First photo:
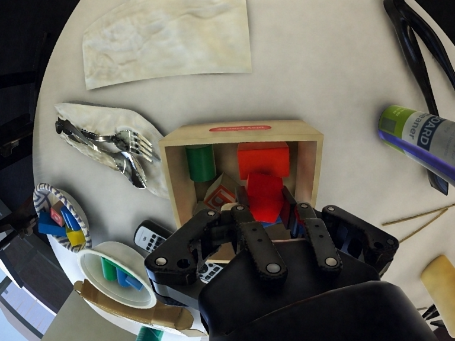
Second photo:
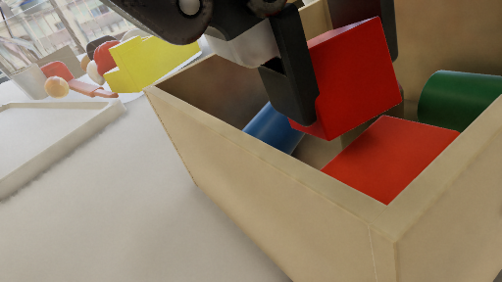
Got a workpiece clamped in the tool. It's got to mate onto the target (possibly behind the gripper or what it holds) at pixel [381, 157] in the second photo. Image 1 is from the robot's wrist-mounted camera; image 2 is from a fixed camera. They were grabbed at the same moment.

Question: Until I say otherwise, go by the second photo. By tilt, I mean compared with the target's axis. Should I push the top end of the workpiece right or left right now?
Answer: Right
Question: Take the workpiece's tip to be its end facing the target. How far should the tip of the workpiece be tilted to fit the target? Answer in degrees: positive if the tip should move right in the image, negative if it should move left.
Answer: -9°
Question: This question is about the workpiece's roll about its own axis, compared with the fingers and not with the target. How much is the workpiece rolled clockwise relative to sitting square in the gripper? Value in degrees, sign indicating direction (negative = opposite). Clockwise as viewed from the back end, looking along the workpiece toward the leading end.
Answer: 6
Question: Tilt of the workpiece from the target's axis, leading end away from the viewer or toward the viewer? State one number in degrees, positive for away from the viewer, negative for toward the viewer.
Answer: -12
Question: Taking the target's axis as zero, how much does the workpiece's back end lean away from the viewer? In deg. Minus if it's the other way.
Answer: 12
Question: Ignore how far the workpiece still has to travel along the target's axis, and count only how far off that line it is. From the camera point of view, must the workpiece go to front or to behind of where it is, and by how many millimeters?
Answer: To front, 13.2 mm
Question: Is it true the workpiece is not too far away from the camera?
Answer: No
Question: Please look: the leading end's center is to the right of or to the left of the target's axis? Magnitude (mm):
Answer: 11.0 mm left
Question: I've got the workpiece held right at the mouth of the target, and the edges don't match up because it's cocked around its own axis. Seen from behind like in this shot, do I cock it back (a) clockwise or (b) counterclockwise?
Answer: b
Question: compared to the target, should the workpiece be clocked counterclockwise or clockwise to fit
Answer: counterclockwise
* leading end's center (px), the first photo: (262, 186)
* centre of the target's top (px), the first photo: (264, 164)
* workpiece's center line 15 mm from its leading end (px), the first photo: (262, 198)
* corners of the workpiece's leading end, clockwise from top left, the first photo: (249, 171), (282, 177), (273, 199), (243, 194)
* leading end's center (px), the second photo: (342, 116)
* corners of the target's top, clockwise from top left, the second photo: (302, 182), (381, 113), (463, 131), (381, 223)
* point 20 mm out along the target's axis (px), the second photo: (376, 106)
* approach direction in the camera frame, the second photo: [0.30, 0.80, 0.52]
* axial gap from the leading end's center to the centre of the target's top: 10.1 mm
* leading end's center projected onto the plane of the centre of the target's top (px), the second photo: (345, 138)
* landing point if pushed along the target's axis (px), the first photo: (261, 181)
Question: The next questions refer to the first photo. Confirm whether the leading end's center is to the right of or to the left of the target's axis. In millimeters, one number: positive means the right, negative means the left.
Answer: -4.7
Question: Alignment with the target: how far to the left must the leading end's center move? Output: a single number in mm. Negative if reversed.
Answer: -4.7
